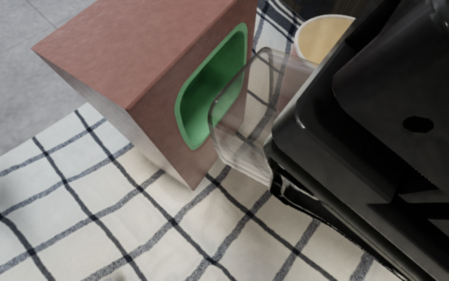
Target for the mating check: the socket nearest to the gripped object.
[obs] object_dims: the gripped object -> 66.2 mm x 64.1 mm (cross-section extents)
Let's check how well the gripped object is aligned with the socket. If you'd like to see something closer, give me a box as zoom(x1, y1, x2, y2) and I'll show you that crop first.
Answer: zoom(120, 0, 320, 200)
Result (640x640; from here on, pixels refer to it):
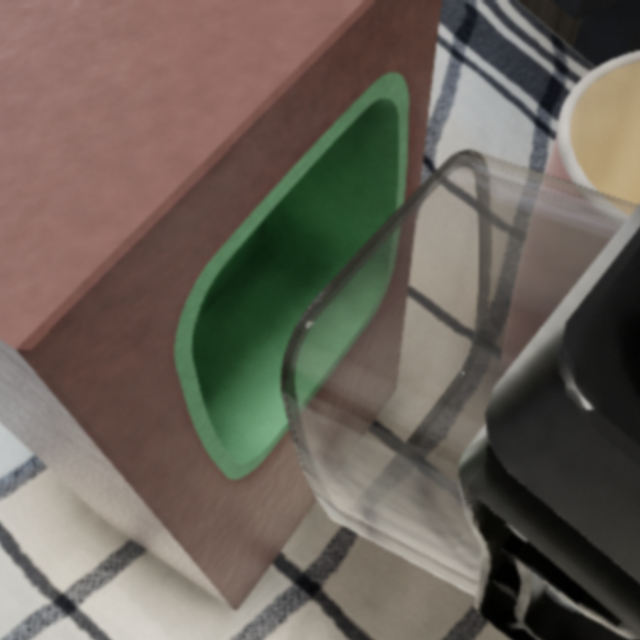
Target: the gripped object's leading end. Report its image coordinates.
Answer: (400, 351)
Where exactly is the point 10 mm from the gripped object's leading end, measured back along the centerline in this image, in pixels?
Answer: (442, 370)
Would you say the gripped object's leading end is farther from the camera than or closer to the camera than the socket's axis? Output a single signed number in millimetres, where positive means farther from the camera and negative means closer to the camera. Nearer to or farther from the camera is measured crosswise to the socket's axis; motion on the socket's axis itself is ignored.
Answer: -0.6
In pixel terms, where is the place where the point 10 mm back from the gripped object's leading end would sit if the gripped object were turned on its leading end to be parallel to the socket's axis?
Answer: (443, 374)
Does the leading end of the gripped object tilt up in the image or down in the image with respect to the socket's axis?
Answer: down
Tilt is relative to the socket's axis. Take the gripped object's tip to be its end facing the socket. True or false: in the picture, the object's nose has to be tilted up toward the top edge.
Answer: True
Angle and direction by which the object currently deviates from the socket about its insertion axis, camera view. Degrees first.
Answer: 3° clockwise
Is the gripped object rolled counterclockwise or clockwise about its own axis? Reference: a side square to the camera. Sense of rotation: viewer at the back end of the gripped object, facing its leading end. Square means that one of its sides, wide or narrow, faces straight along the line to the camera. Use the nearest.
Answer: clockwise
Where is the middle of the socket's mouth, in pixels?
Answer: (311, 302)
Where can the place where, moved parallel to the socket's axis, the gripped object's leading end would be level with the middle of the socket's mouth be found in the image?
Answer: (310, 303)
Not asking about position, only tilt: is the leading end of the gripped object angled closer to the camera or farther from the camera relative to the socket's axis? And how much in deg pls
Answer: 12° farther
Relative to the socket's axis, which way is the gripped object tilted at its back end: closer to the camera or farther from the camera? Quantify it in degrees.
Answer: 12° closer
